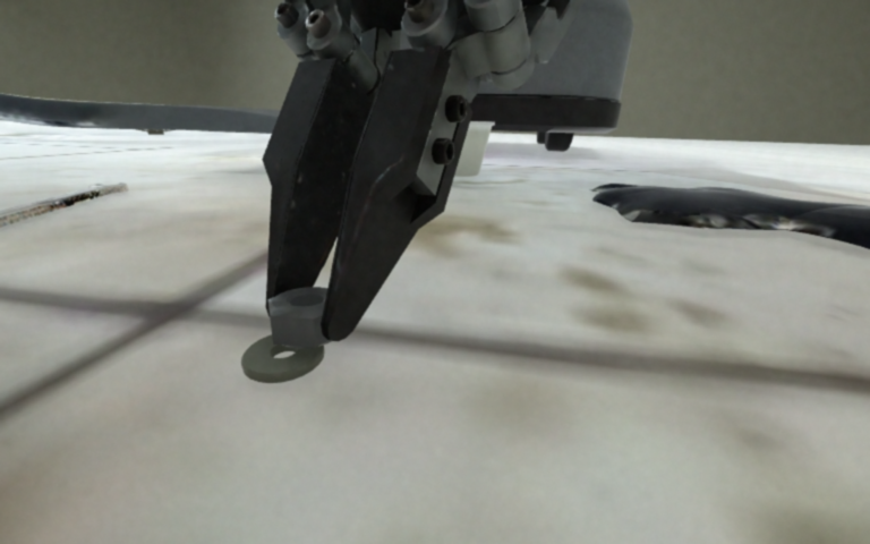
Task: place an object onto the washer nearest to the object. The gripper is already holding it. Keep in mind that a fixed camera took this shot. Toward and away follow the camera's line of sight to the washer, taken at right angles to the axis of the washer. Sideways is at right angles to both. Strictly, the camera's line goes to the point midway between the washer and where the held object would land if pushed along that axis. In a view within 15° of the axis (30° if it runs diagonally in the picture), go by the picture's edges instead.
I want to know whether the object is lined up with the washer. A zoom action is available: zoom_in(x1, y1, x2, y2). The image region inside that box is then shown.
zoom_in(200, 250, 390, 440)
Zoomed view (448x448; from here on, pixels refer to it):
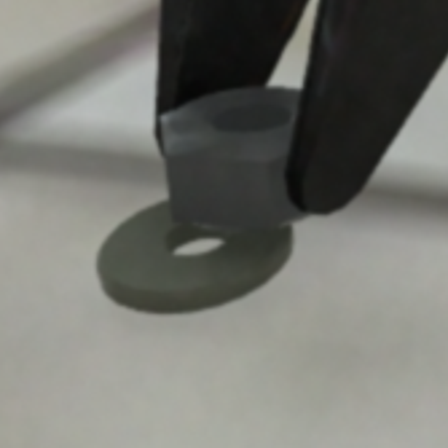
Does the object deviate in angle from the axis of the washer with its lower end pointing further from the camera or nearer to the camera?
Nearer
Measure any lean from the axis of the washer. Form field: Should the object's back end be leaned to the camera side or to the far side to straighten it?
The back end should be leaned 4° to the camera side.
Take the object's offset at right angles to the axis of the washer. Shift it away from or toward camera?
Toward
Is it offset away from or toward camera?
Away
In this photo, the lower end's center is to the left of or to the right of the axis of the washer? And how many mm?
Right, 5.6 mm
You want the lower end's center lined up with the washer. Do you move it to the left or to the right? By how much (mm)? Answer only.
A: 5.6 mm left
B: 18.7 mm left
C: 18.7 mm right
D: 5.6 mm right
A
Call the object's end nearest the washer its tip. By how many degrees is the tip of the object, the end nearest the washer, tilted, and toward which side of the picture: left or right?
2° to the left
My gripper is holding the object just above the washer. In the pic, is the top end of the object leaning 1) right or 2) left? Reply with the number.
1
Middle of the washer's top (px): [197, 235]
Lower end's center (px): [258, 193]
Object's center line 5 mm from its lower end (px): [254, 144]
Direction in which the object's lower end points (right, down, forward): [-0.04, 0.95, 0.31]
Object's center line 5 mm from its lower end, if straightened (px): [253, 145]
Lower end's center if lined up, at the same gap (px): [195, 223]
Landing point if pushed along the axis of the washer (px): [260, 205]
